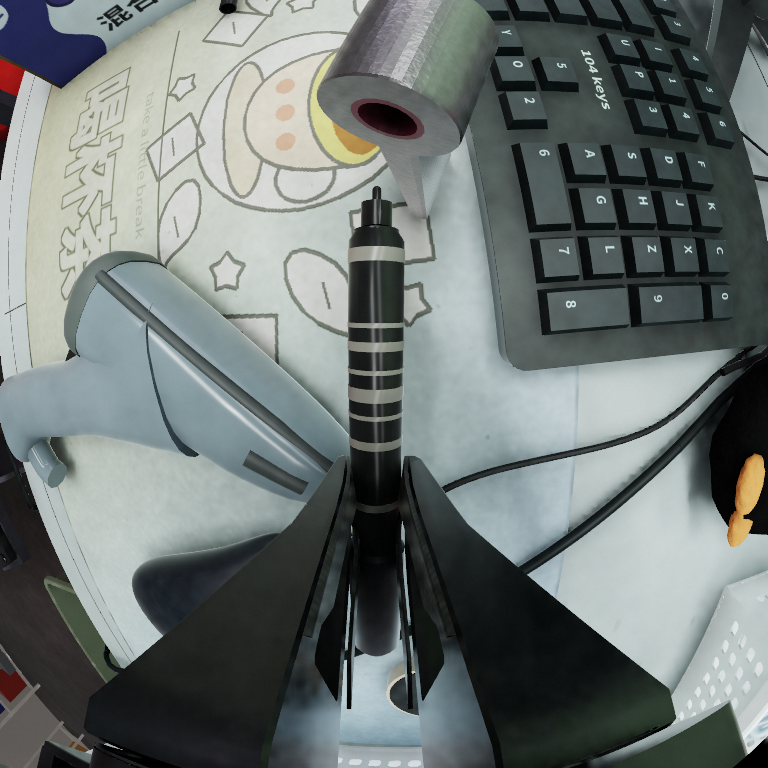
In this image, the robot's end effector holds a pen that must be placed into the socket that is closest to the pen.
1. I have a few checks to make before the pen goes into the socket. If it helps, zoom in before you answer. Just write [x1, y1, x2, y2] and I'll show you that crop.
[220, 20, 560, 360]
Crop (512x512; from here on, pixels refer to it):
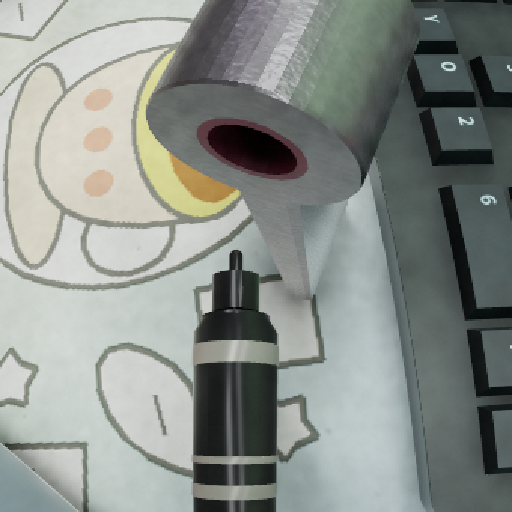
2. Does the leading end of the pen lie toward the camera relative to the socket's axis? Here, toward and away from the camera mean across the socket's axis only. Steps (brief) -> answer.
Leading end at x=236, y=249, socket at x=251, y=150
Gap along the axis ≈ 13.1 mm
Pushed straight in, it lands at x=266, y=178
Its miss has a component of 20.7 px away from the camera
Scale that way ≈ 2.79 px/mm
Offset = 20.7 / 2.79 = 7.4 mm
So: No
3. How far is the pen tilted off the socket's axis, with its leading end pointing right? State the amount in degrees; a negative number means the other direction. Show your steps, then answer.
Leading end at x=236, y=249
30 mm back along its center line: x=234, y=447
If it were straight, that would be at x=166, y=435
The difference has a component of 67.8 px right
At about 6.77 px/mm, that's 67.8 / 6.77 = 10.0 mm
Its back end leans asin(10.0 / 30) = 19° that way, so its leading end points left
So: -19
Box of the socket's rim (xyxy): [207, 124, 297, 174]
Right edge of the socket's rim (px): x=296, y=168
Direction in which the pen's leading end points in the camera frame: [0.01, -0.98, -0.21]
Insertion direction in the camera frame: [0.34, -0.92, -0.19]
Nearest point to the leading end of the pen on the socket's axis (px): x=218, y=227
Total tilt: 20°
